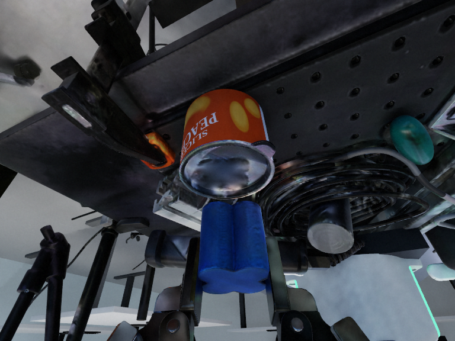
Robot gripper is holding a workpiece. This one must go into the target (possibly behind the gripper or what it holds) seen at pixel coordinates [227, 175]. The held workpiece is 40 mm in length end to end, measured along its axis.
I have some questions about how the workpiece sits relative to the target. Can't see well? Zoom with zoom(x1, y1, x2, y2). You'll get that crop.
zoom(110, 80, 370, 340)
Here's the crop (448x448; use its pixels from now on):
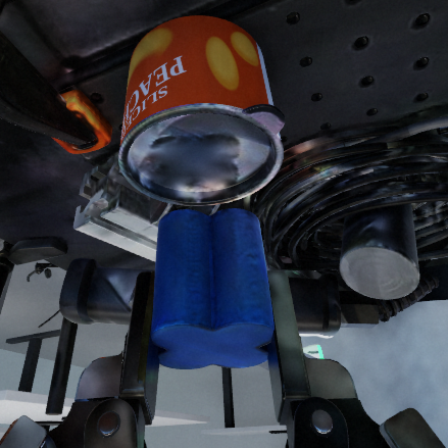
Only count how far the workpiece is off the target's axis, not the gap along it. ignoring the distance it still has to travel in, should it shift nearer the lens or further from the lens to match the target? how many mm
nearer the lens, 13 mm
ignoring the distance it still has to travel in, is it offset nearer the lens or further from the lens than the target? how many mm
further from the lens, 13 mm
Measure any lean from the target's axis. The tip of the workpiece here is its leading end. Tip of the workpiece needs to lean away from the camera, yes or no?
No
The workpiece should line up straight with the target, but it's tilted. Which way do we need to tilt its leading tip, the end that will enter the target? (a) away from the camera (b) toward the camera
b
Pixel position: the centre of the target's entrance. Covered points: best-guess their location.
(201, 164)
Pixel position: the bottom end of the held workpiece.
(208, 238)
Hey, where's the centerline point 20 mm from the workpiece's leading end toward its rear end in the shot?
(210, 287)
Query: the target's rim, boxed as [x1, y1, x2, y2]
[128, 113, 274, 202]
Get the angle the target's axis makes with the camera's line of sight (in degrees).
53
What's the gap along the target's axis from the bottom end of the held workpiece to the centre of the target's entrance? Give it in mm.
26 mm
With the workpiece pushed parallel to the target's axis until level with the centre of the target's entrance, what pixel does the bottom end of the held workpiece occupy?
(206, 182)
